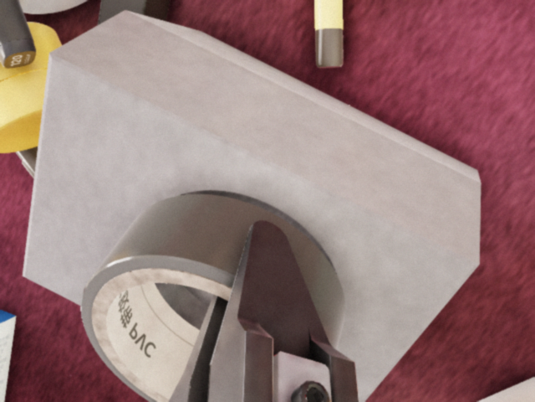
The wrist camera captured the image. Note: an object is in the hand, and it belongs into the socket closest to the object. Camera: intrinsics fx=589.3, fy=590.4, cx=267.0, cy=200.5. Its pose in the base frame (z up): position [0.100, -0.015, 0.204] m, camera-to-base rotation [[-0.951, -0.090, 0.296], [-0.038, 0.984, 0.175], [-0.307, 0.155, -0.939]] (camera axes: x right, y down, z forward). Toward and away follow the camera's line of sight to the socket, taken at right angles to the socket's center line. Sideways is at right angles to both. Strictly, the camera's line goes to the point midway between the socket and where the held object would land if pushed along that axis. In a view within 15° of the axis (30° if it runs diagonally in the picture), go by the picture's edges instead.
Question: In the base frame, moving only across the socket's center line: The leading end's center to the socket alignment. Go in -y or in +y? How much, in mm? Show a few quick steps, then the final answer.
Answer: Move right ≈ 0.3 mm, along [-0.89, 0.43, -0.18]
Move away from the camera ≈ 8.5 mm, along [0.46, 0.81, -0.35]
y: 0.3 × 0.43 + 8.5 × 0.81 = 7.0 mm
Final answer: +y, 7.0 mm
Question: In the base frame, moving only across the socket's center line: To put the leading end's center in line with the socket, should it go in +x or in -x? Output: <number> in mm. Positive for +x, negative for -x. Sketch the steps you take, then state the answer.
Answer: Move right ≈ 0.3 mm, along [-0.89, 0.43, -0.18]
Move away from the camera ≈ 8.5 mm, along [0.46, 0.81, -0.35]
x: 0.3 × -0.89 + 8.5 × 0.46 = 3.6 mm
Final answer: +3.6
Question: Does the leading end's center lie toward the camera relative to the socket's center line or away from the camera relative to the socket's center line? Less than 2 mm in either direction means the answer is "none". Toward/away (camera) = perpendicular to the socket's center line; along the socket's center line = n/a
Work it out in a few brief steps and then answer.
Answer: Leading end at [231, 287], socket at [234, 282]
Gap along the axis ≈ 10.2 mm
Pushed straight in, it lands at [244, 261]
Its miss has a component of 22.9 px toward the camera
Scale that way ≈ 2.71 px/mm
Offset = 22.9 / 2.71 = 8.5 mm
Final answer: toward
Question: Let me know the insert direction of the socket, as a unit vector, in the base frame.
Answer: [0.00, -0.40, -0.92]
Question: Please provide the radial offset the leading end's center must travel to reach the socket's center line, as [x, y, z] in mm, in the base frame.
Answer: [3.7, 7.0, -3.0]
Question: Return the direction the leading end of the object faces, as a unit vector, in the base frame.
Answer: [0.00, -0.46, -0.89]
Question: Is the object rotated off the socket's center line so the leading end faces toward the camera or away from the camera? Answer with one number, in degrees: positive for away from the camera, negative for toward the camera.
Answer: -4
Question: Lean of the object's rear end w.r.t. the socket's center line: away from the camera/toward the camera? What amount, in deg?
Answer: away, 4°
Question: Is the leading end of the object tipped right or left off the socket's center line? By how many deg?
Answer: left, 2°
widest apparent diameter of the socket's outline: 217 px
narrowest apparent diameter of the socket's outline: 153 px
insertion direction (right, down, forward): [0.30, -0.53, 0.79]
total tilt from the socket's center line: 4°
